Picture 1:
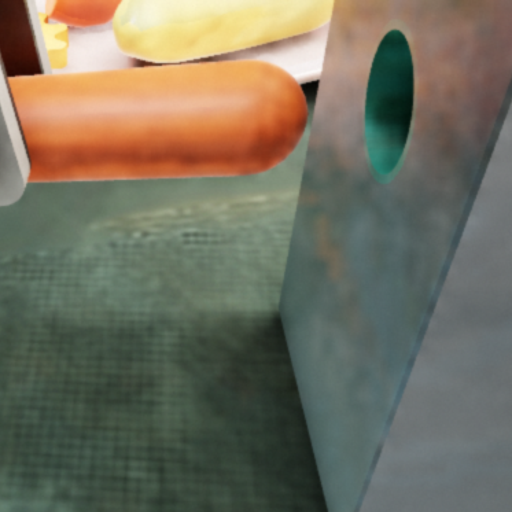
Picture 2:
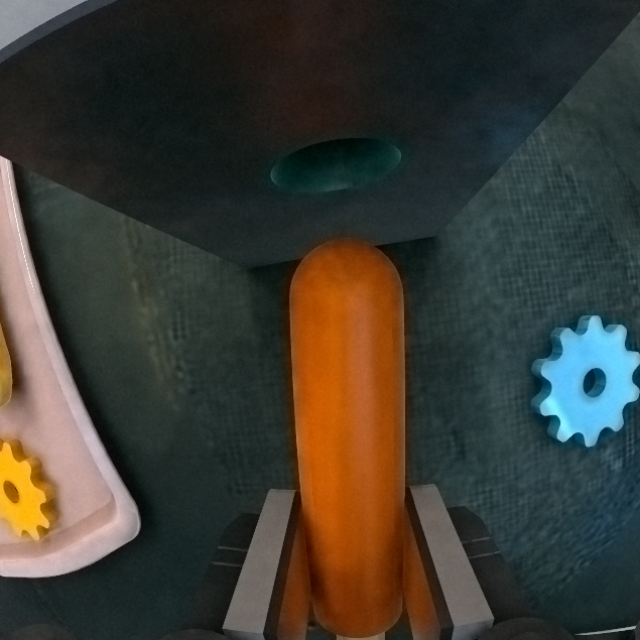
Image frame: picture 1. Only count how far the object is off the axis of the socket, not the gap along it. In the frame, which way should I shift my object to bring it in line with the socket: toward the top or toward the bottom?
top
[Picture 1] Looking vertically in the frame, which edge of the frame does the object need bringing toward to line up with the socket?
The top edge
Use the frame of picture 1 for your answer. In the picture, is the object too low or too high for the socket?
It's too low in the picture.
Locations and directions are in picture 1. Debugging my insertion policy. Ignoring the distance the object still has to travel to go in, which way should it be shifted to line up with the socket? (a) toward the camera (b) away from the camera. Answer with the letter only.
a
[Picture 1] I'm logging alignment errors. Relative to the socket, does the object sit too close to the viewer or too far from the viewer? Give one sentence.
It sits too far from the viewer.
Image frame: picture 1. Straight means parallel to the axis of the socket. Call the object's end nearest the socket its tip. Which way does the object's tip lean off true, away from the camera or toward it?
Toward
